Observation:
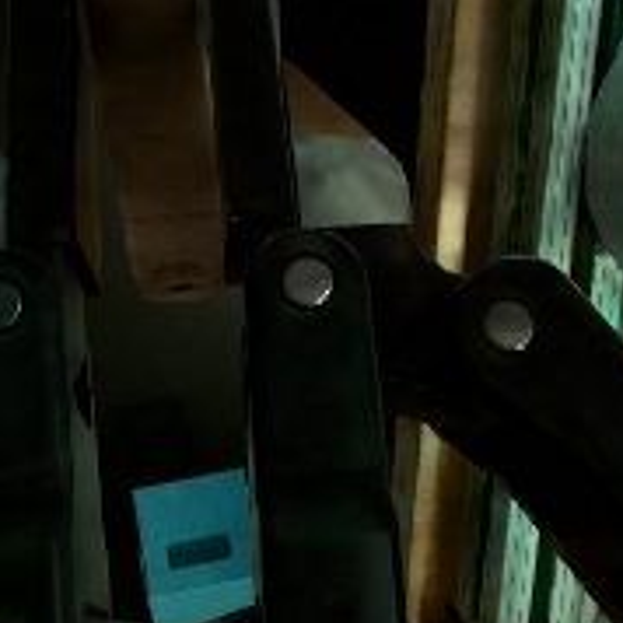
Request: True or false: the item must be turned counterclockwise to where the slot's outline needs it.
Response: True
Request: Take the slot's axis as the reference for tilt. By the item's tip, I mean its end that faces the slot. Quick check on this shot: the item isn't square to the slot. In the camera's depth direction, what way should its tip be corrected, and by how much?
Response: Toward the camera, 24°
